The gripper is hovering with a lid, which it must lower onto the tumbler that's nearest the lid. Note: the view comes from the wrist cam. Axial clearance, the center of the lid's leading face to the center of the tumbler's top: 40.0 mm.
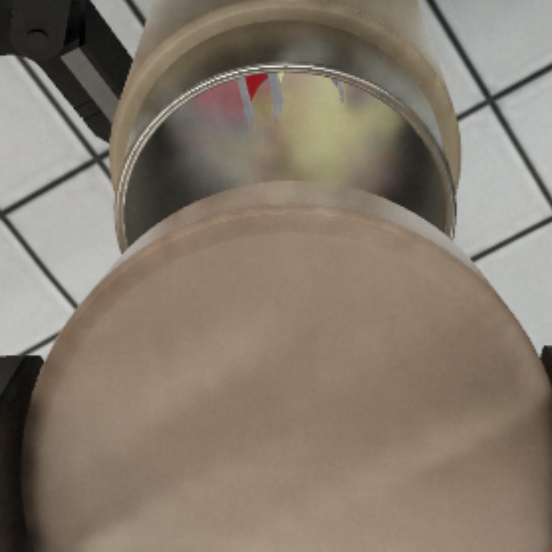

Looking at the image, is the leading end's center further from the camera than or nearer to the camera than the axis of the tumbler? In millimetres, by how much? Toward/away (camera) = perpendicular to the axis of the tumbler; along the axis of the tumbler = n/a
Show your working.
Leading end at (294, 412), tumbler at (285, 221)
Gap along the axis ≈ 40.0 mm
Pushed straight on, it lands at (293, 261)
Its miss has a component of 39.4 px further from the camera
Scale that way ≈ 5.27 px/mm
Offset = 39.4 / 5.27 = 7.5 mm
So: further, 7.5 mm
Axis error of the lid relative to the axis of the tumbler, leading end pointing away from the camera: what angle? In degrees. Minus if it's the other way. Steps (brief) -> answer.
Leading end at (294, 412)
20 mm back along its center line: (293, 464)
If it were straight, that would be at (295, 516)
The difference has a component of 45.0 px nearer to the camera
At about 6.55 px/mm, that's 45.0 / 6.55 = 6.9 mm
Its back end leans asin(6.9 / 20) = 20° that way, so its leading end points further from the camera
So: +20
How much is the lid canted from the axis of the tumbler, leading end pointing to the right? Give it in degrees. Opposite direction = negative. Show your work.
Leading end at (294, 412)
20 mm back along its center line: (293, 464)
If it were straight, that would be at (295, 516)
The difference has a component of 2.0 px to the left
At about 8.32 px/mm, that's 2.0 / 8.32 = 0.2 mm
Its back end leans asin(0.2 / 20) = 1° that way, so its leading end points to the right
So: +1
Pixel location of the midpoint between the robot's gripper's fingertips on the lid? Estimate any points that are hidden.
(294, 424)
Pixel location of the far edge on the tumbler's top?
(286, 365)
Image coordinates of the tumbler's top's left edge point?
(111, 222)
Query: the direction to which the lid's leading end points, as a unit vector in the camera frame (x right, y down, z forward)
[0.01, -0.07, 1.00]
